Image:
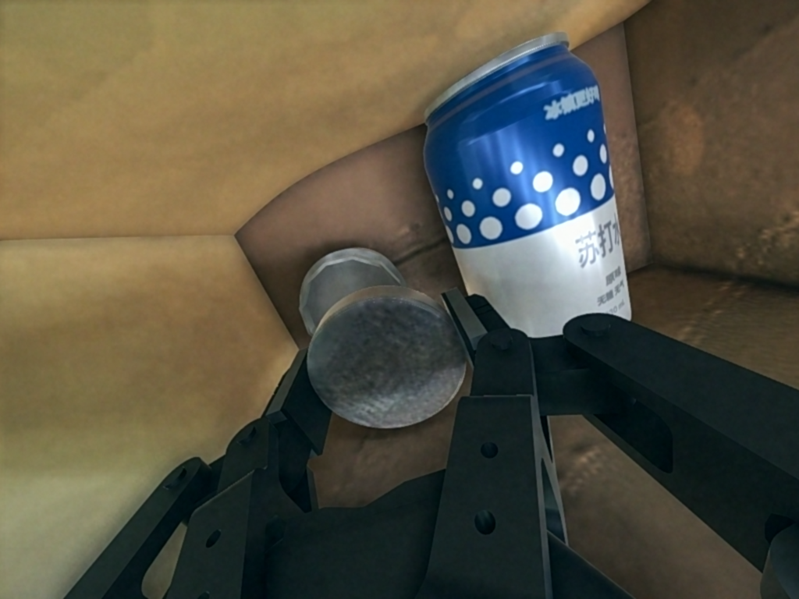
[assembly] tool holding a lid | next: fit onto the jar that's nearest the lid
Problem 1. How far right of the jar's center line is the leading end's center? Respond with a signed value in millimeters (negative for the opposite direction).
17

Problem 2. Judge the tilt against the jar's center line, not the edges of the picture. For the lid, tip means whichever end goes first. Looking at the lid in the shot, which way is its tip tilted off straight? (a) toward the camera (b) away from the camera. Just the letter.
a

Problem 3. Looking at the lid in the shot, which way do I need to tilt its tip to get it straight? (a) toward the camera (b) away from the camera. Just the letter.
b

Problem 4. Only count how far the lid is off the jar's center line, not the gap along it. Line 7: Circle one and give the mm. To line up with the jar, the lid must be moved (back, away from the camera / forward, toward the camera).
Forward, toward the camera, 6 mm

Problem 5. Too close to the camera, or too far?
Too far.

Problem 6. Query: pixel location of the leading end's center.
(387, 352)

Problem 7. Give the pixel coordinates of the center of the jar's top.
(353, 309)

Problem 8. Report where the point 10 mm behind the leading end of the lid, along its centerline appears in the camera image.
(387, 367)

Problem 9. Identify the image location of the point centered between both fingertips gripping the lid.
(386, 341)

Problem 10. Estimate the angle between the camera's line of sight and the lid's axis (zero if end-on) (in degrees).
34°

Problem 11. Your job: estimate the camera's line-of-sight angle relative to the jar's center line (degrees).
21°

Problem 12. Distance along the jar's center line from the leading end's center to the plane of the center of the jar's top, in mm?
27 mm

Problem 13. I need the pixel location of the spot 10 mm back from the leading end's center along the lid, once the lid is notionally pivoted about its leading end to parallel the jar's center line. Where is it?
(388, 365)

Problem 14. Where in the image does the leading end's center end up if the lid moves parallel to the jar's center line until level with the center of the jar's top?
(386, 325)
